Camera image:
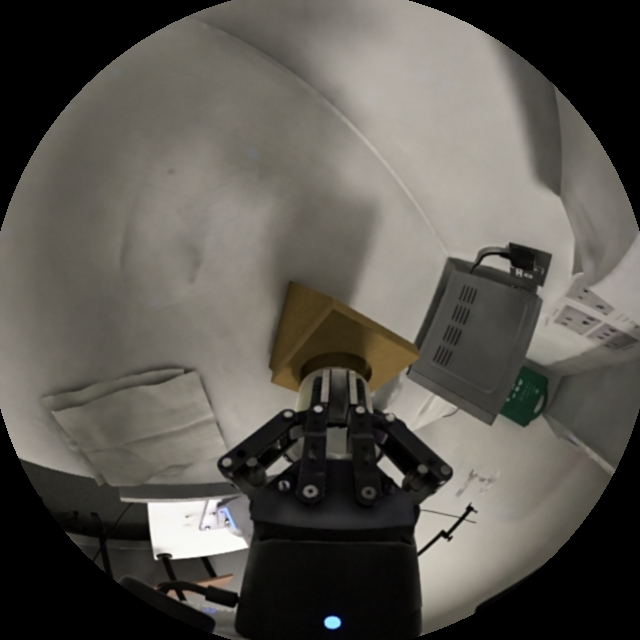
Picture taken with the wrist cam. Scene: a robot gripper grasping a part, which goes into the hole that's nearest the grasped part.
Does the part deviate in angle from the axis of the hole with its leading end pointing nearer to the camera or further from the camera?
Further
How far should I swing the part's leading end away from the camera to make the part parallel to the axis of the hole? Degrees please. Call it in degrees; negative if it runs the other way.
-13
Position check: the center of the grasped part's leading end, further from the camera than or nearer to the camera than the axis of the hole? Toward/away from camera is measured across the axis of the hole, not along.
Further
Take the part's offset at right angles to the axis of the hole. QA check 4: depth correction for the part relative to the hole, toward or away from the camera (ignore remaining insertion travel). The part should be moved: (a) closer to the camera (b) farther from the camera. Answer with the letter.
a
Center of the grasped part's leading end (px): (334, 392)
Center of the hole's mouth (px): (335, 376)
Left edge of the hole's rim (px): (299, 377)
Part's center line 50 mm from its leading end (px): (333, 427)
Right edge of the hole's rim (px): (371, 374)
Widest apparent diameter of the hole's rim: 73 px
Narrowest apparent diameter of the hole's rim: 43 px
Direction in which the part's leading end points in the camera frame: [0.07, -0.44, 0.89]
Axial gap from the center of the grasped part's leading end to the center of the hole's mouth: 10 mm
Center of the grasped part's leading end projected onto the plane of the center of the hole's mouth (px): (334, 385)
